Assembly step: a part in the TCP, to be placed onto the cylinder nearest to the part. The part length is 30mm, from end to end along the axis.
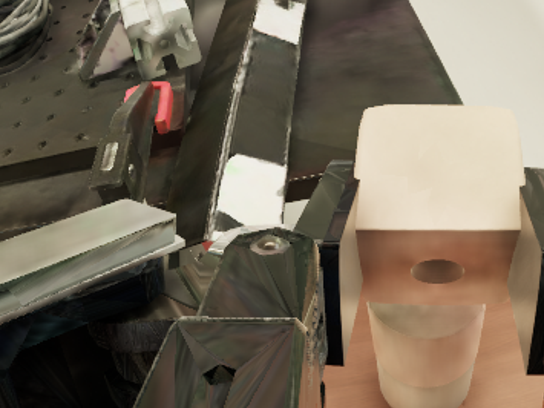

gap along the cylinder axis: 1.44 cm
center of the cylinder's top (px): (426, 284)
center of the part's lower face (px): (436, 246)
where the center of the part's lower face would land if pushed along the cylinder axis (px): (435, 283)

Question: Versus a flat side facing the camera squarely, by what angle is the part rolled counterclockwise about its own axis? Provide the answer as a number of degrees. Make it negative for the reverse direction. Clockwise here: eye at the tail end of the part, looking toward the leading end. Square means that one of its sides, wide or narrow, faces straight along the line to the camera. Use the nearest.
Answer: 2
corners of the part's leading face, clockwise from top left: (371, 192), (501, 194), (508, 305), (362, 304)

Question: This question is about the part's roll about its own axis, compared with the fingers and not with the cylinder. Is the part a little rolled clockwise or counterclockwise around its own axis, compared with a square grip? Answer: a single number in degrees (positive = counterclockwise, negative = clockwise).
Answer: 1
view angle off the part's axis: 30 degrees

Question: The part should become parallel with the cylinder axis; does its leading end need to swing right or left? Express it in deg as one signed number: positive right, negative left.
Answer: 0

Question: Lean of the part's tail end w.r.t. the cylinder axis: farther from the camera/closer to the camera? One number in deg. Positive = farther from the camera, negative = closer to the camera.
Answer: -7

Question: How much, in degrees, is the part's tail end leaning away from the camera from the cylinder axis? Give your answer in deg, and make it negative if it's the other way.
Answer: -7
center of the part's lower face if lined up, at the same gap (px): (426, 247)
